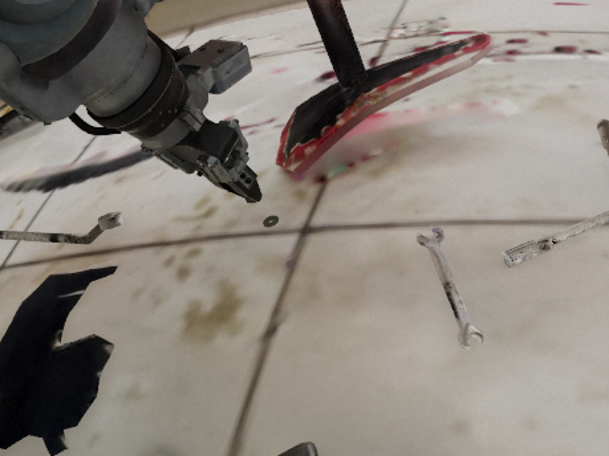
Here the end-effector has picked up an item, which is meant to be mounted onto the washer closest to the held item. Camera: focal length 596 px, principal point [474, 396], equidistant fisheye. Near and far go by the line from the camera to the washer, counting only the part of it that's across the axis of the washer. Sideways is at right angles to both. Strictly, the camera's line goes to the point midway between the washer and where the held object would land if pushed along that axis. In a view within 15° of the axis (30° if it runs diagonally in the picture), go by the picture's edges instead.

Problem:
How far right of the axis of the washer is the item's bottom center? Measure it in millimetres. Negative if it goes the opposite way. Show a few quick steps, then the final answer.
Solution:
Bottom at [253, 198], washer at [270, 220]
Gap along the axis ≈ 34.0 mm
Pushed straight on, it lands at [264, 225]
Its miss has a component of 7.0 px left
Scale that way ≈ 1.03 px/mm
Offset = 7.0 / 1.03 = 6.8 mm
=> -6.8

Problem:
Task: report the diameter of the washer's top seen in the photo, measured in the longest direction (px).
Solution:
16 px

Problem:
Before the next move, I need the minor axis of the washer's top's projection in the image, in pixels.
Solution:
9 px

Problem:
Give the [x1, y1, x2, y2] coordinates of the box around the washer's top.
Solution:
[262, 215, 278, 225]

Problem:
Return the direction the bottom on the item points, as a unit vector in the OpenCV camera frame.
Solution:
[-0.02, 0.49, 0.87]
